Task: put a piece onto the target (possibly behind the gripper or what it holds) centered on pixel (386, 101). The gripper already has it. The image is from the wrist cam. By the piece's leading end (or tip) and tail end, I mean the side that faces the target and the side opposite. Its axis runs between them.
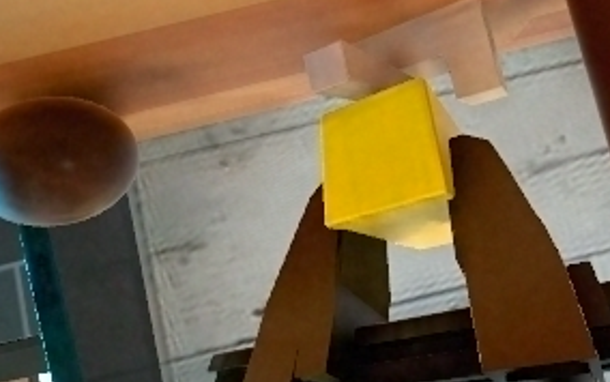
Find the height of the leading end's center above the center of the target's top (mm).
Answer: 13
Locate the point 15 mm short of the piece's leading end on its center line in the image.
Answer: (420, 181)
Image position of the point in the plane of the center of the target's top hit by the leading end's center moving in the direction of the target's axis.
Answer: (402, 97)
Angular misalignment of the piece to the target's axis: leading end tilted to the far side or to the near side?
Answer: Far side
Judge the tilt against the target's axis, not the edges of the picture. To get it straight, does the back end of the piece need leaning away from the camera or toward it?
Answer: Away from the camera
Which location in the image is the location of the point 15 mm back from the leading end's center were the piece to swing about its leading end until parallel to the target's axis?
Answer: (424, 183)
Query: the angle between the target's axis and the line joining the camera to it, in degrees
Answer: 80
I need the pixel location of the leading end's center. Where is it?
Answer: (412, 137)
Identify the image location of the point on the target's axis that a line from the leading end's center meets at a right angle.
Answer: (396, 141)
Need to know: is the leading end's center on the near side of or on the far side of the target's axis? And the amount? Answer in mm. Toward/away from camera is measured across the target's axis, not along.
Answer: Unclear from this view: probably between 14 mm to the near side and 2 mm to the far side. A closer look or another angle would help.
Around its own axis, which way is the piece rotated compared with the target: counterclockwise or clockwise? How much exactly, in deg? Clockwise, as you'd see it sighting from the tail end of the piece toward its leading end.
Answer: 0°
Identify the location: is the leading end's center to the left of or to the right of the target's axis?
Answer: Right
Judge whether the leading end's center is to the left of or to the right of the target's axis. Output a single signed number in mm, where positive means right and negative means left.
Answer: 5
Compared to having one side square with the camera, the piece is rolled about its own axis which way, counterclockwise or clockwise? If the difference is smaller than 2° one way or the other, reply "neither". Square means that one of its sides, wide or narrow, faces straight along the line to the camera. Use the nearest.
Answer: Counterclockwise
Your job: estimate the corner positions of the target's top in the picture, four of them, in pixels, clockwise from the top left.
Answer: (310, 95), (351, 81), (429, 105), (405, 112)
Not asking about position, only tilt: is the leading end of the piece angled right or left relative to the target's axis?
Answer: Right
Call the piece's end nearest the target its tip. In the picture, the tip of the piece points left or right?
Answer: right
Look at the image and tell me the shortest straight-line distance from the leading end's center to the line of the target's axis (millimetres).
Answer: 5
